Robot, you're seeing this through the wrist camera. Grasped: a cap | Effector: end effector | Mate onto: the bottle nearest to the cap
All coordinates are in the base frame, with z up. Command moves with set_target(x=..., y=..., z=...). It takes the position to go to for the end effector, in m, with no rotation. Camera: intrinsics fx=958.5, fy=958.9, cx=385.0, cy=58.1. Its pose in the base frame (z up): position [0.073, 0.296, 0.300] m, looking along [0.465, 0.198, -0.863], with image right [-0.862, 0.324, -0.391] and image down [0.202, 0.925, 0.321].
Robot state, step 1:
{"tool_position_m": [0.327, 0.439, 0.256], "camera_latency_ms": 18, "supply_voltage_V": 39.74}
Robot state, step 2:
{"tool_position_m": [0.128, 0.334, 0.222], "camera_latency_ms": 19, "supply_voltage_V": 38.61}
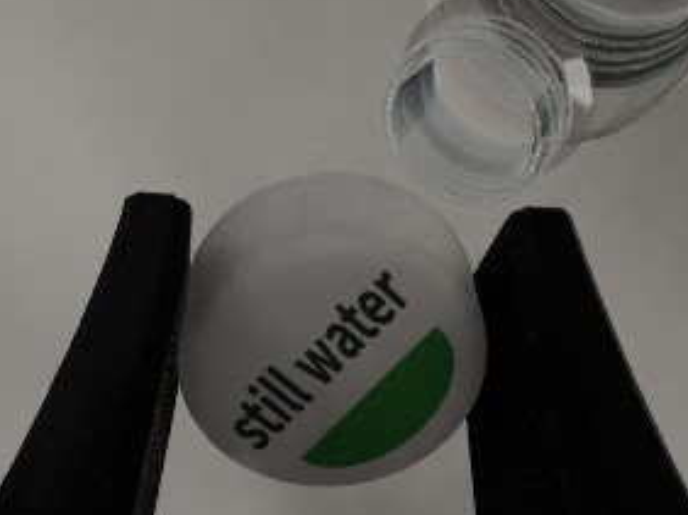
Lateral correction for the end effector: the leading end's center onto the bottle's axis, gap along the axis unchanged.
set_target(x=0.127, y=0.332, z=0.222)

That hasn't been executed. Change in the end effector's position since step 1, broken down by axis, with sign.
[-0.199, -0.105, -0.034]
